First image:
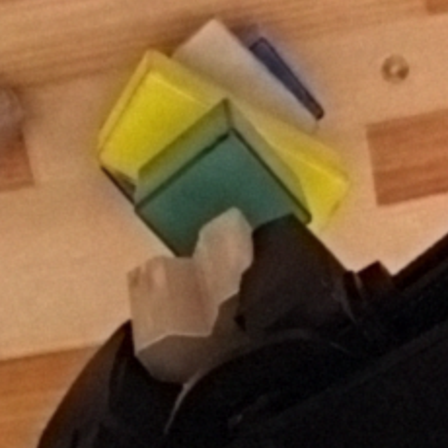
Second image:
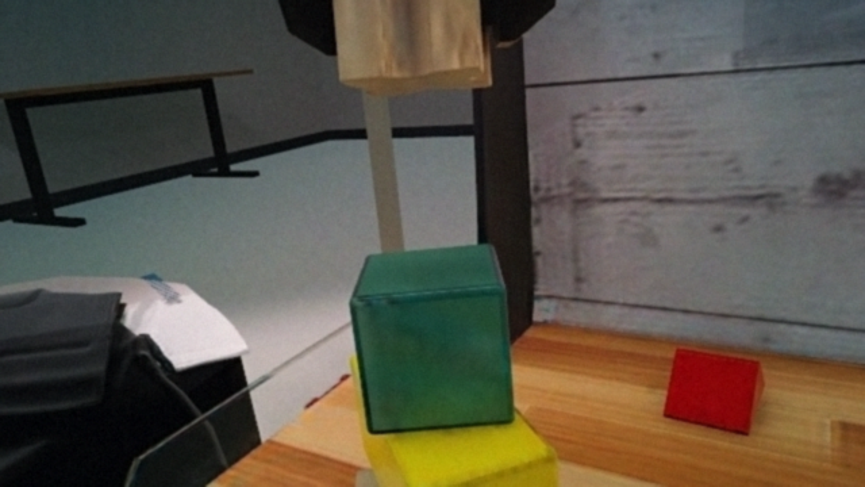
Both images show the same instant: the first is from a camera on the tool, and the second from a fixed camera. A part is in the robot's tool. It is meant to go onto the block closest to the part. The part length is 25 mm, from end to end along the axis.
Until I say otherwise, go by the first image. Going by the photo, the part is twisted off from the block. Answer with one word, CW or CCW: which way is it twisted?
CW

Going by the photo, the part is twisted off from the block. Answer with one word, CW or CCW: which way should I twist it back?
CCW

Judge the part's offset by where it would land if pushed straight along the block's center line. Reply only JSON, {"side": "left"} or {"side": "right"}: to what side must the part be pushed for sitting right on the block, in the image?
{"side": "right"}

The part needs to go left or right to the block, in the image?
Right

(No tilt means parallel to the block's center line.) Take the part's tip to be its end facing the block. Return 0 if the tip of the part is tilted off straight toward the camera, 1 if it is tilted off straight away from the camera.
0

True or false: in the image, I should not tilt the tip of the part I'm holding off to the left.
True

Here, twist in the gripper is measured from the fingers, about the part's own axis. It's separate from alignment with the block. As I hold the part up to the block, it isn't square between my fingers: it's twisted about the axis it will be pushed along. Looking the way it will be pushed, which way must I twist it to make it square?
Counterclockwise
